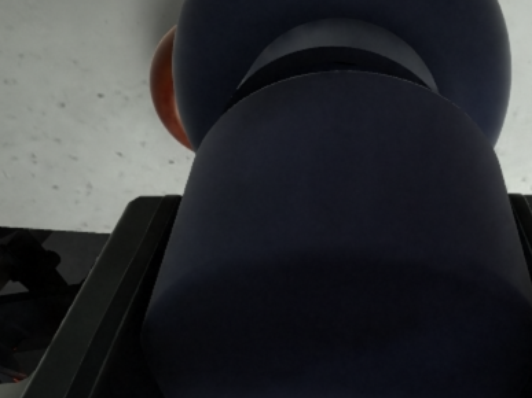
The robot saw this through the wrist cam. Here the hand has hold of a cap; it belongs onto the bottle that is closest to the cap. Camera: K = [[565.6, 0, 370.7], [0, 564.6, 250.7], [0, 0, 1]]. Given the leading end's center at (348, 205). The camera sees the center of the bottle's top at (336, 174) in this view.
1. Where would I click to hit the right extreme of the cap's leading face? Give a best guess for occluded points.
(497, 212)
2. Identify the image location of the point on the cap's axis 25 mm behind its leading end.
(345, 361)
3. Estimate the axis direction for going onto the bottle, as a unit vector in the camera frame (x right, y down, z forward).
[-0.02, -0.52, 0.85]
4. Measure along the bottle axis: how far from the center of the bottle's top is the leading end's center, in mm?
6.8 mm
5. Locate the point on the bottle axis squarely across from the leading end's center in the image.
(335, 194)
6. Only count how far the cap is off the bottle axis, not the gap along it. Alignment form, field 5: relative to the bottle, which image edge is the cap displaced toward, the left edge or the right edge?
Right edge
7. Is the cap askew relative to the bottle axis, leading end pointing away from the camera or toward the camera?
toward
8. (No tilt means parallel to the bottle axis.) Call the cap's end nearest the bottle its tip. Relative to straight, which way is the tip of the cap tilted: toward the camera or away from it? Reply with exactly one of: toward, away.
toward
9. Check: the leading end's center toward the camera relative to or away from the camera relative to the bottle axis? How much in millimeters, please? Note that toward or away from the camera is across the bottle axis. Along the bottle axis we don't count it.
away, 1.6 mm
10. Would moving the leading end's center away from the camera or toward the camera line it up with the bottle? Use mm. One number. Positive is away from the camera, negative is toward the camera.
-1.6
